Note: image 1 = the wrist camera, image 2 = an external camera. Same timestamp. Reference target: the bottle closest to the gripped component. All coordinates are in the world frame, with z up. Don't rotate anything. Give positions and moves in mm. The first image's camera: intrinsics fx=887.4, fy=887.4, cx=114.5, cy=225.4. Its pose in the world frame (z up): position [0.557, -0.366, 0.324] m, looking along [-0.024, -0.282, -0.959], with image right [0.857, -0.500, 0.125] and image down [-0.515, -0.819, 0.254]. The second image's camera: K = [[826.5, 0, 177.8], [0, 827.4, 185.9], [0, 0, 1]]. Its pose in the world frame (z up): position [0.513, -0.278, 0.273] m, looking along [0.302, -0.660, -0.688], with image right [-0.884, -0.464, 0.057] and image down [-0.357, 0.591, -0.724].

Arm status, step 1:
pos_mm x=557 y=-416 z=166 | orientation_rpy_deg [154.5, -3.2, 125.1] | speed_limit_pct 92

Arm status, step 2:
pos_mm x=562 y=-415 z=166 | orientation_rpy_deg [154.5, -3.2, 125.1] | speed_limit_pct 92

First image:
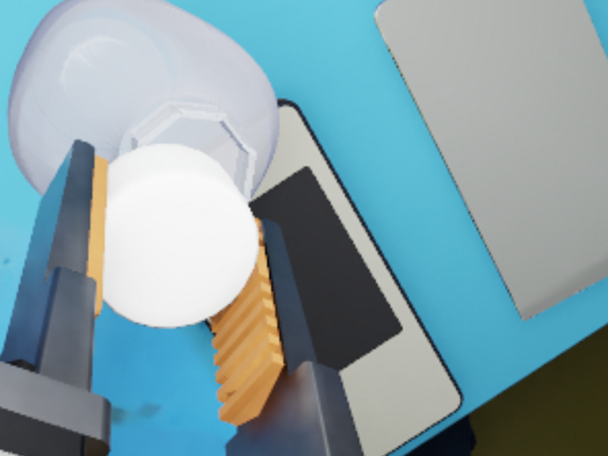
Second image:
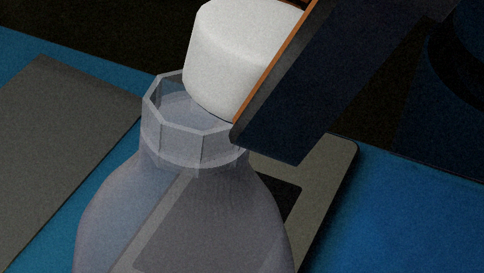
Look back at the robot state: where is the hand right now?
x=562 y=-415 z=166
